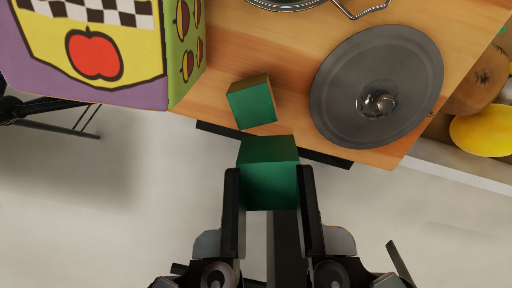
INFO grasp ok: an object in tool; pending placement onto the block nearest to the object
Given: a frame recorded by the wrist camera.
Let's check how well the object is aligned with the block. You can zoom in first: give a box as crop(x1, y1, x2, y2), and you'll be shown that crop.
crop(170, 30, 350, 210)
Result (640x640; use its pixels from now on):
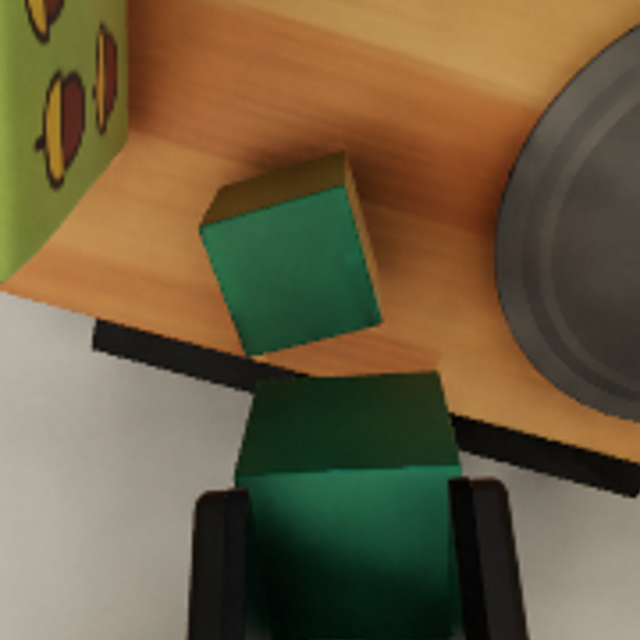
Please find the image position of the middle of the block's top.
[292, 277]
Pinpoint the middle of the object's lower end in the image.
[352, 452]
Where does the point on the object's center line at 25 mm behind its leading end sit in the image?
[352, 541]
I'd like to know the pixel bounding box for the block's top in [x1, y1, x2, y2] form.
[195, 184, 384, 360]
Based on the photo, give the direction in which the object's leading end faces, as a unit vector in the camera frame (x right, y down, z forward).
[0.05, -0.45, 0.89]
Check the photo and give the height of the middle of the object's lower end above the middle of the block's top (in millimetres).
34.9 mm
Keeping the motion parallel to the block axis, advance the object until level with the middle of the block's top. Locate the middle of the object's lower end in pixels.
[352, 358]
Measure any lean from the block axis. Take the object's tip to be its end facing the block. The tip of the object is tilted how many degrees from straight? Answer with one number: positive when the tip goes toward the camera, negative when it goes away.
-4°
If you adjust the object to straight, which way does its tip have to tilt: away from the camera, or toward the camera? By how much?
Toward the camera, 4 degrees
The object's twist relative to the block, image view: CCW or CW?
CW
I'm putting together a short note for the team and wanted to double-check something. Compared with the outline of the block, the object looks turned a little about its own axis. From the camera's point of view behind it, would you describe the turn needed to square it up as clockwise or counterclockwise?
Counterclockwise
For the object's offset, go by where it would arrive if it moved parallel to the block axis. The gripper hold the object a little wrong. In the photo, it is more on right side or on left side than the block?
Right side
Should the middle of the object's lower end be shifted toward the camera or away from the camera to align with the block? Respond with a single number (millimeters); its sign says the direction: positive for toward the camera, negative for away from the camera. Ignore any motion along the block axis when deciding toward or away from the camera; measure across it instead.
+16.9
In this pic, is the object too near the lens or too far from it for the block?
Too far
